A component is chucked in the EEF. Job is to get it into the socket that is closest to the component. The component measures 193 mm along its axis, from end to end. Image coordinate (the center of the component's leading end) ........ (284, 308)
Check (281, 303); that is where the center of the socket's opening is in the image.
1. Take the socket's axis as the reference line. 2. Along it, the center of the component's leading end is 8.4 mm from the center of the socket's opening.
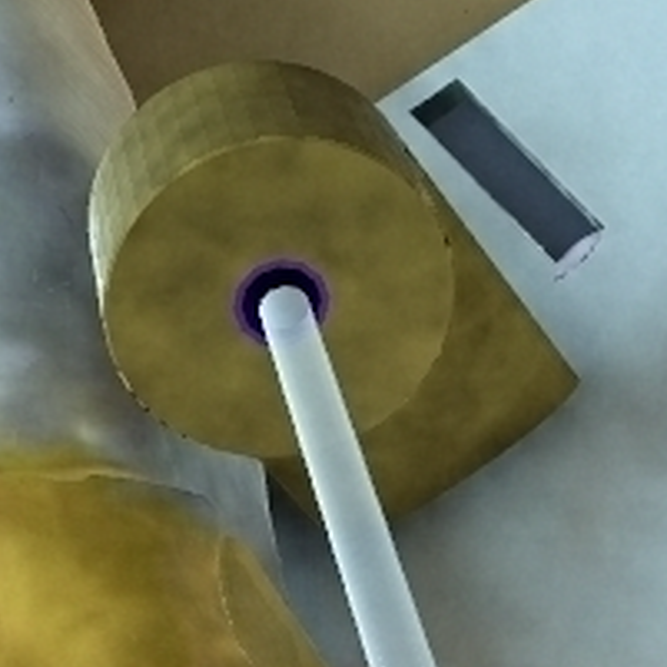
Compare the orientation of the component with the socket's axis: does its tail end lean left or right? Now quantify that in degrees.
0°
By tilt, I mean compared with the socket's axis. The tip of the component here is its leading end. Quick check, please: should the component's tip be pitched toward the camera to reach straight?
No
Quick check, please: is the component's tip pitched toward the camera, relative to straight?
Yes
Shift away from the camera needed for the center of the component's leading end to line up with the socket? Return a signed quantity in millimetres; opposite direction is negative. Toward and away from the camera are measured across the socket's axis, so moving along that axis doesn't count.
4
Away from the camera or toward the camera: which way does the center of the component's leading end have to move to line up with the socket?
Away
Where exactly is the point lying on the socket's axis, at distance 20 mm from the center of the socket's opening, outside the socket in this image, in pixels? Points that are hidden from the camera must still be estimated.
(306, 380)
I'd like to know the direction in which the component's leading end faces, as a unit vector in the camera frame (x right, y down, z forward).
[-0.17, -0.51, 0.84]
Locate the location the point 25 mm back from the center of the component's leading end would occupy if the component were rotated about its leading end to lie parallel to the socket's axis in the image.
(317, 409)
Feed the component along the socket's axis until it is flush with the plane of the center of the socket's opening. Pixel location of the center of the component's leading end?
(274, 277)
